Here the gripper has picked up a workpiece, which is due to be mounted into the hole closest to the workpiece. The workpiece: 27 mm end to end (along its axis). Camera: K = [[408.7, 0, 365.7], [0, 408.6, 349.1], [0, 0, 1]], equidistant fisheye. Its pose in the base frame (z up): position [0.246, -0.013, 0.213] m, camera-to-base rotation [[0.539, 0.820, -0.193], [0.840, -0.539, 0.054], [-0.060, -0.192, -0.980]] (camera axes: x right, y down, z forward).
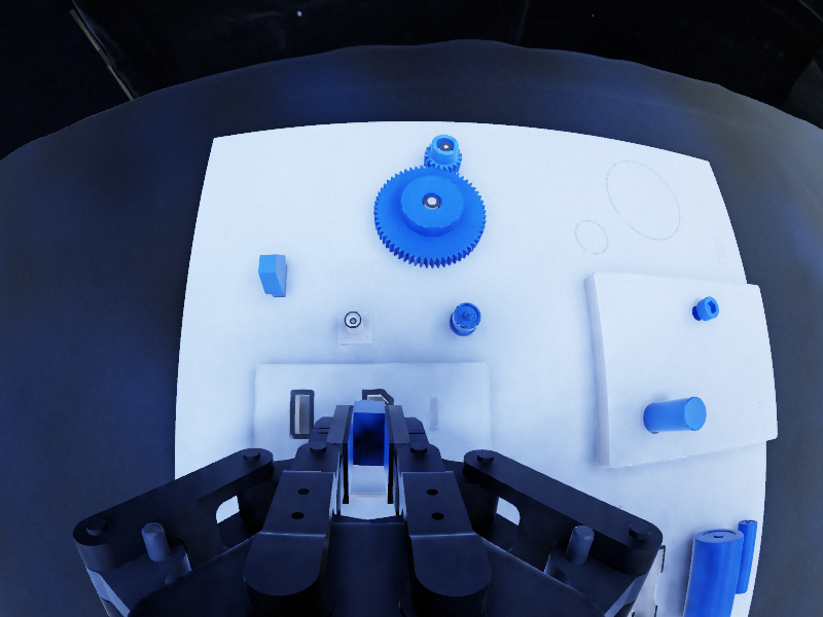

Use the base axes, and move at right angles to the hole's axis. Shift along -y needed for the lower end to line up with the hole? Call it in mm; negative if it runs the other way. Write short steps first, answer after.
Move right ≈ 3.2 mm, along [0.54, 0.84, 0.00]
Move toward the bottom of the picture ≈ -2.7 mm, along [0.84, -0.54, 0.00]
y: 3.2 × 0.84 + -2.7 × -0.54 = 4.1 mm
Final answer: -4.1

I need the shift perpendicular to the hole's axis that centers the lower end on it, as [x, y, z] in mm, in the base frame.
[-0.5, 4.1, 0.0]

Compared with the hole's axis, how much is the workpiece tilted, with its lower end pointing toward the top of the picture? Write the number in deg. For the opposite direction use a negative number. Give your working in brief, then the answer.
Lower end at [368, 418]
20 mm back along its center line: [368, 433]
If it were straight, that would be at [365, 417]
The difference has a component of 16.6 px toward the bottom of the picture
At about 2.59 px/mm, that's 16.6 / 2.59 = 6.4 mm
Its rear end leans asin(6.4 / 20) = 19° that way, so its lower end points toward the top of the picture
Final answer: 19

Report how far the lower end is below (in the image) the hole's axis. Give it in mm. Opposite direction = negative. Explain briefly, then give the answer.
Lower end at [368, 418], hole at [377, 413]
Gap along the axis ≈ 19.9 mm
Pushed straight in, it lands at [370, 419]
Its miss has a component of 5.6 px toward the bottom of the picture
Scale that way ≈ 2.07 px/mm
Offset = 5.6 / 2.07 = 2.7 mm
Final answer: 2.7

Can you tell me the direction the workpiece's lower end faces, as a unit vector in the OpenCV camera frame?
[0.00, -0.13, 0.99]
